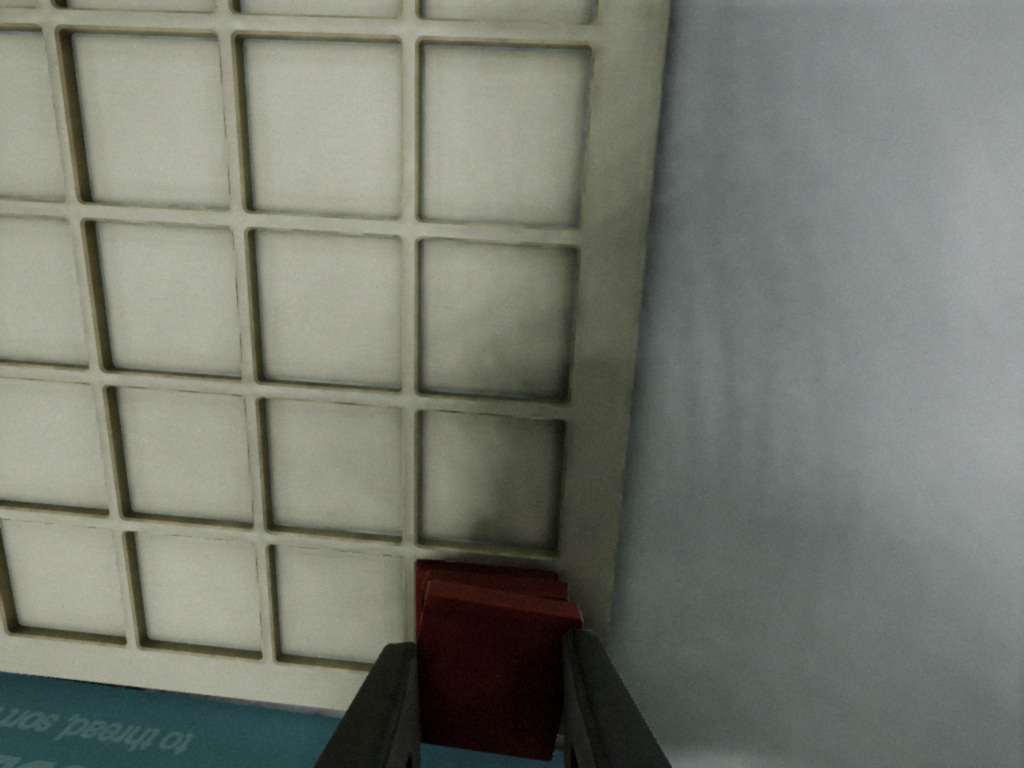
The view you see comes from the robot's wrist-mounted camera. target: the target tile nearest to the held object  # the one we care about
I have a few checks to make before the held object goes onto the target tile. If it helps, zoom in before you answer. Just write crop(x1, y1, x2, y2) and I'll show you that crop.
crop(350, 458, 660, 768)
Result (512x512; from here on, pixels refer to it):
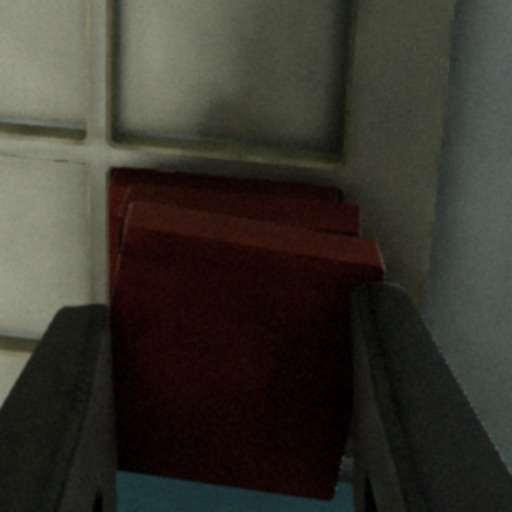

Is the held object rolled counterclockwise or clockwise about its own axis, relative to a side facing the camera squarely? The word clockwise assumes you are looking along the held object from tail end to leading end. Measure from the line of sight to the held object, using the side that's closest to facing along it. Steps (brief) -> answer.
Across its leading end, its midline runs from (108, 315) to (352, 353)
Square to the camera, that would run from (106, 338) to (355, 330)
So it's rolled about 12° clockwise
=> Clockwise

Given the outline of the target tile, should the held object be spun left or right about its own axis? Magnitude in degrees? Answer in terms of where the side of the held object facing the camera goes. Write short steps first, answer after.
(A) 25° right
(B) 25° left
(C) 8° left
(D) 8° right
Across its leading end, its midline runs from (108, 315) to (352, 353)
Matched to the target tile, that would run from (106, 331) to (355, 337)
So it's rolled about 8° right
=> C

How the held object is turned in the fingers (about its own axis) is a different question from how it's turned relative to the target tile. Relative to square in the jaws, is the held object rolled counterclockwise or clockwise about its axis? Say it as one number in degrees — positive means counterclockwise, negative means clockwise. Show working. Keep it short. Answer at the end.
Across its leading end, its midline runs from (108, 315) to (352, 353)
Square in the fingers, that would run from (106, 339) to (355, 329)
So it's rolled about 12° clockwise
=> -12

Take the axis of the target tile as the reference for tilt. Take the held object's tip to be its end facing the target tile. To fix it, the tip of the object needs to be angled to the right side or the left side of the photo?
It needs to be angled to the right side.

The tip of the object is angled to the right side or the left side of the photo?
It is angled to the left side.

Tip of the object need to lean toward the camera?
Yes

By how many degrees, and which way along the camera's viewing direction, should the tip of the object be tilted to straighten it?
7° toward the camera

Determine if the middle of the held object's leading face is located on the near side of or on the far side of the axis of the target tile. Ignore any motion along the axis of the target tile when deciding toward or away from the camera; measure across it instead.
Near side

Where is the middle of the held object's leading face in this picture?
(231, 334)

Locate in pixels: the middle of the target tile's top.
(233, 326)

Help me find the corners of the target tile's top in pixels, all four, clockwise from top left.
(117, 208), (362, 232), (345, 438), (114, 413)

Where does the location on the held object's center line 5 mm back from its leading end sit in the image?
(232, 365)

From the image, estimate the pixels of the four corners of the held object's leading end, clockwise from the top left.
(130, 198), (378, 239), (327, 463), (87, 428)

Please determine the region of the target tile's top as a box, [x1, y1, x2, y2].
[114, 208, 362, 438]

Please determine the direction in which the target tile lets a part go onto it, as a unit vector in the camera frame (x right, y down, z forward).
[0.09, -0.24, 0.97]

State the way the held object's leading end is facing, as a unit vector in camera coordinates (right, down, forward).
[-0.04, -0.14, 0.99]

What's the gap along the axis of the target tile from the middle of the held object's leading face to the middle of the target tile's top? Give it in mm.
4.0 mm

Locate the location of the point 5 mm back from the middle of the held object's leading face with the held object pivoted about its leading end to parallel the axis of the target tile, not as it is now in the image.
(225, 370)

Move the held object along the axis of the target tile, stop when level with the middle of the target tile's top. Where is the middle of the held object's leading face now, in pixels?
(236, 307)

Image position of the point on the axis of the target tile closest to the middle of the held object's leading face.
(228, 353)

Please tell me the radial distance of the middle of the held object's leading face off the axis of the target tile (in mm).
2.3 mm
